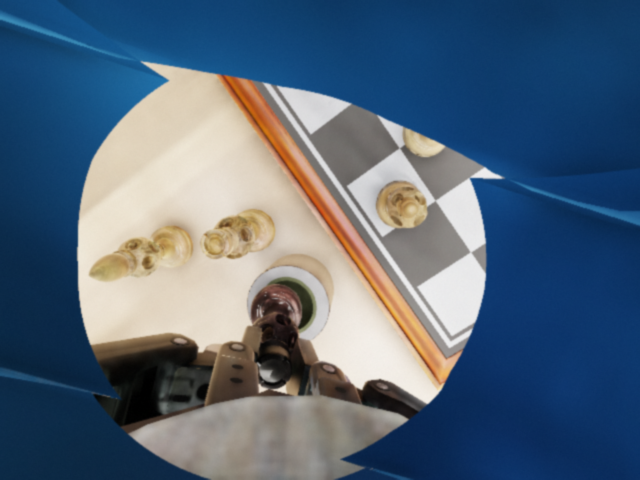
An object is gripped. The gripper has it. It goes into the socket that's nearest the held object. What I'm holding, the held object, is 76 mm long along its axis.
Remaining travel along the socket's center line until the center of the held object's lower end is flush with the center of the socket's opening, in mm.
5.7 mm
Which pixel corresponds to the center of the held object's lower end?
[276, 308]
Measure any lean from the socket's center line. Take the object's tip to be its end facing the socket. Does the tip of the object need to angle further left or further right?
Further right
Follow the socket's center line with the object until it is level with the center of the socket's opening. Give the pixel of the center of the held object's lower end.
[278, 305]
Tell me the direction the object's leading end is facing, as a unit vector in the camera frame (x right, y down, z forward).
[-0.10, -0.15, 0.98]
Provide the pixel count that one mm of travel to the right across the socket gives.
1.6
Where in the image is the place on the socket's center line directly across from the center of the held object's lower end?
[286, 309]
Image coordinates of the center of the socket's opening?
[287, 306]
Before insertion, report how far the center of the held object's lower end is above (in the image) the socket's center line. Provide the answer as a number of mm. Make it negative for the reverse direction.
0.4
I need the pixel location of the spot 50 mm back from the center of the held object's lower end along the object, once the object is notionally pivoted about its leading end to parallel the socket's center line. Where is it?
[254, 341]
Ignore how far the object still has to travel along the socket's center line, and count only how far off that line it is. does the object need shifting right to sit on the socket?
yes
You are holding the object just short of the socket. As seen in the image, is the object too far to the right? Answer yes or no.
No
